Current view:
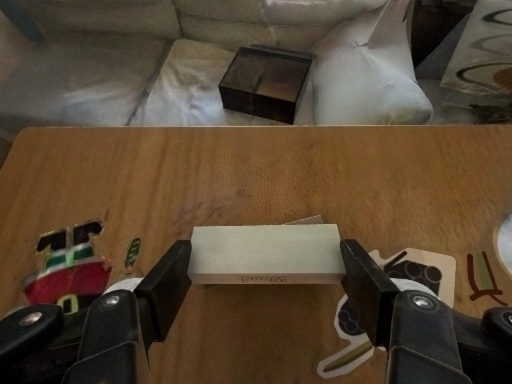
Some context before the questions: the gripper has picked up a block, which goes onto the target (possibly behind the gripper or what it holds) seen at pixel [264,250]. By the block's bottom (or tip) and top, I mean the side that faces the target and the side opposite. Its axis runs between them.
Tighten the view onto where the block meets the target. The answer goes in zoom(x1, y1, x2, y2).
zoom(130, 134, 380, 384)
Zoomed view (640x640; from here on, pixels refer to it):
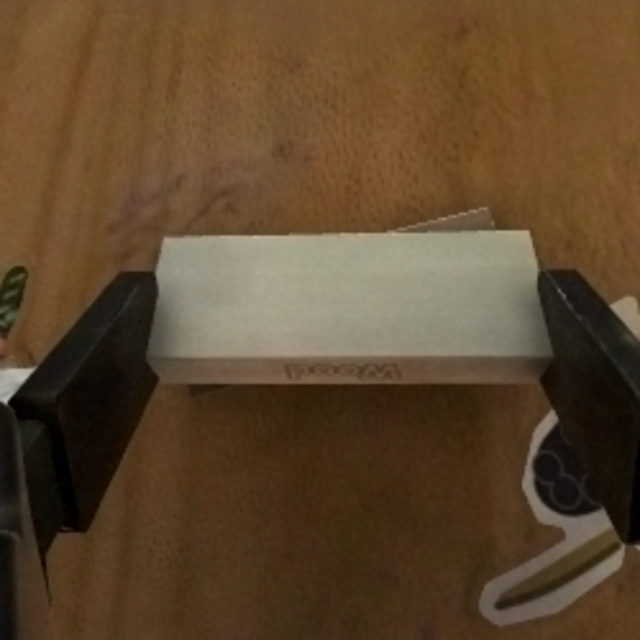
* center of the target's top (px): (344, 298)

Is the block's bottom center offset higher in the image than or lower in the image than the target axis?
lower

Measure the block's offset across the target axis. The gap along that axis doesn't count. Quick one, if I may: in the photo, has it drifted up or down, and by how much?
Down, 5.3 mm
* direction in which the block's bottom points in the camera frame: [0.06, 0.64, 0.77]
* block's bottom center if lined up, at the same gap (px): (344, 295)

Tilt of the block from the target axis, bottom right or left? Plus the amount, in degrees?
right, 1 deg

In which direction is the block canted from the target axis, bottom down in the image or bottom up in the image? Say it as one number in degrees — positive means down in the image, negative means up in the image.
20

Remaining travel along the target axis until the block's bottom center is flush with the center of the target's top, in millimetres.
Hard to tell from nearly end-on: probably 2 to 16 mm. A look from the side would settle it.
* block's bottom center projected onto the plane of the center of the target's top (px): (345, 323)
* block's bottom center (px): (345, 321)

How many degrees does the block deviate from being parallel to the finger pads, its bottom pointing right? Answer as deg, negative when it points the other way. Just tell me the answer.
1
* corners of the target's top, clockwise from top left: (170, 284), (488, 204), (527, 312), (187, 400)

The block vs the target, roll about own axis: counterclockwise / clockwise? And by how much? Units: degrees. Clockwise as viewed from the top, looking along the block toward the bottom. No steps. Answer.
clockwise, 13 deg

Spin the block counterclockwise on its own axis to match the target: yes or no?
yes
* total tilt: 20 deg
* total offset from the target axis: 5.3 mm
